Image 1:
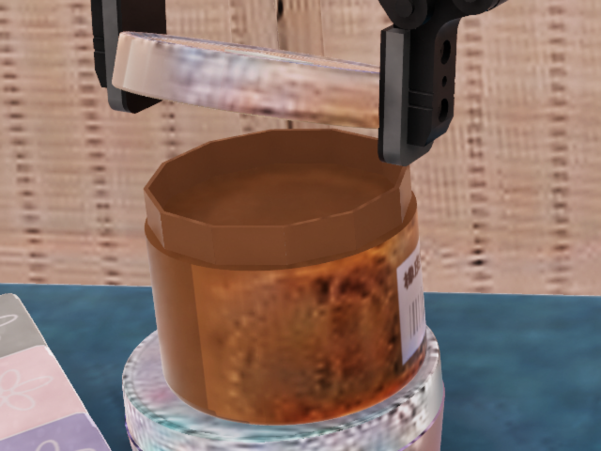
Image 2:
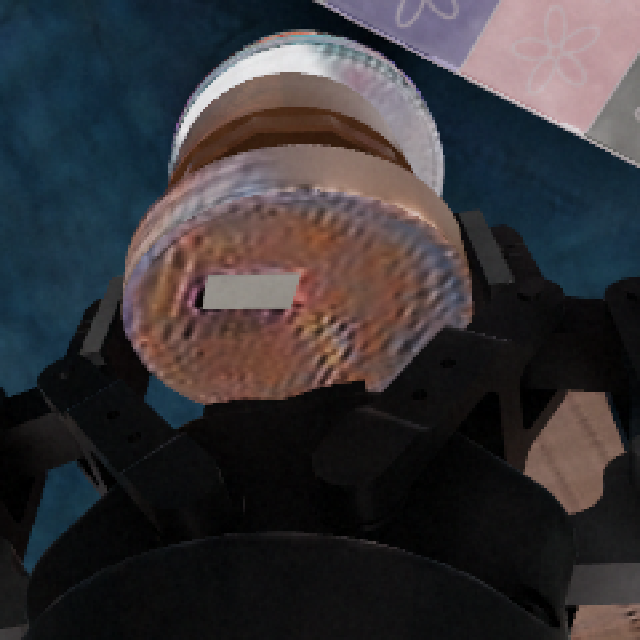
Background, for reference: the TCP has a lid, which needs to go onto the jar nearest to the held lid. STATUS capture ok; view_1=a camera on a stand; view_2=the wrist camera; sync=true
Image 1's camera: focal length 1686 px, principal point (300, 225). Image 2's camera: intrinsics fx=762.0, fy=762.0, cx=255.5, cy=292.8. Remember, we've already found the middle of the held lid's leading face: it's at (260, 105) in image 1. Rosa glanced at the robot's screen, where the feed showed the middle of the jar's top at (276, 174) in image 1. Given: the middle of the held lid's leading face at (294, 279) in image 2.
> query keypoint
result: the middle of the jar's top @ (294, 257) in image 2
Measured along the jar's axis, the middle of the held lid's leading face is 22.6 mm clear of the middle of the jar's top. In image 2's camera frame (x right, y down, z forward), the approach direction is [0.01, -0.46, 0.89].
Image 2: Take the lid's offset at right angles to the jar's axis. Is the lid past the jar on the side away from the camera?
No

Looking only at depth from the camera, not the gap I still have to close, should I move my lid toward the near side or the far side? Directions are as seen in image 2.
Toward the far side.

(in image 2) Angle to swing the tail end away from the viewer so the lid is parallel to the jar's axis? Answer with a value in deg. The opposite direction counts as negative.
-21
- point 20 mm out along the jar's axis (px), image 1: (270, 109)
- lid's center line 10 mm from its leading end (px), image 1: (265, 70)
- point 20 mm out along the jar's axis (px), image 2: (296, 290)
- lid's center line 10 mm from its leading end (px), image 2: (296, 309)
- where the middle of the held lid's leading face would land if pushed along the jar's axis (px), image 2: (291, 243)
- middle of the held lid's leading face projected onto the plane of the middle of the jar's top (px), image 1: (268, 180)

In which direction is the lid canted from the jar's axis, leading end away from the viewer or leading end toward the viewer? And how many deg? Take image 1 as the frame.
toward, 15 degrees

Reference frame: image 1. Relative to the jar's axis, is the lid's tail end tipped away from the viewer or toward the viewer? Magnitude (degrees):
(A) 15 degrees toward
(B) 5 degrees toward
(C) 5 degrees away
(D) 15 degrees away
D

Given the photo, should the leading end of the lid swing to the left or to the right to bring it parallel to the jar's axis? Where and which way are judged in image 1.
right
